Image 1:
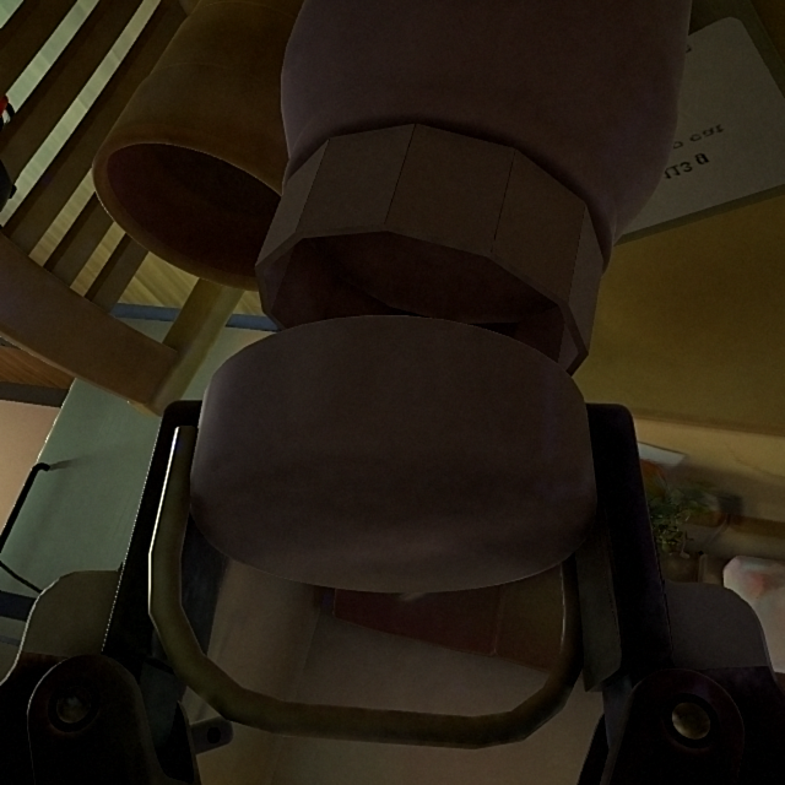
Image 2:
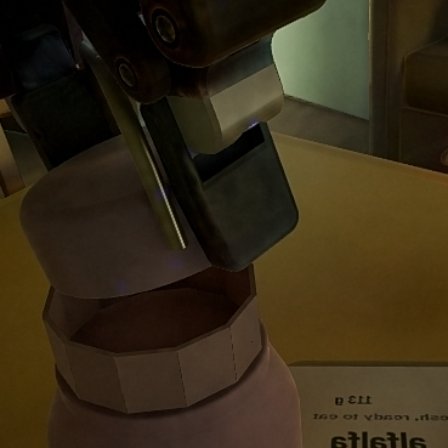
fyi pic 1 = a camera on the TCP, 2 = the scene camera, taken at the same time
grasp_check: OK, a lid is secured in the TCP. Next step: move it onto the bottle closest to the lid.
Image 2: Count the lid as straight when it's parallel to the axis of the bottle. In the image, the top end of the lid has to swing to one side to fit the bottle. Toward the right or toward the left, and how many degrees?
Toward the right, 11.9°
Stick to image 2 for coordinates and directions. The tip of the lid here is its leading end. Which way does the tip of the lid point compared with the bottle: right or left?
Right
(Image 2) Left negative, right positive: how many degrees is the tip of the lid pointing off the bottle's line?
11.9°
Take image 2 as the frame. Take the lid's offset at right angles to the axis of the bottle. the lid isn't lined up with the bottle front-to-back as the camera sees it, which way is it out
back, away from the camera
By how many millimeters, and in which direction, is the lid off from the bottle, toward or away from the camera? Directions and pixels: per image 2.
3.0 mm away from the camera
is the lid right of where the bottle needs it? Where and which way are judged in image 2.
yes
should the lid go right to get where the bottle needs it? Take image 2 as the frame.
no
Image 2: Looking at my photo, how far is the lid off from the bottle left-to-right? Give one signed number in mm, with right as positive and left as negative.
+6.0 mm
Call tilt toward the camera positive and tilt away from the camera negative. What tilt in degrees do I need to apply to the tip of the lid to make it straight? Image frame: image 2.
-7.9°
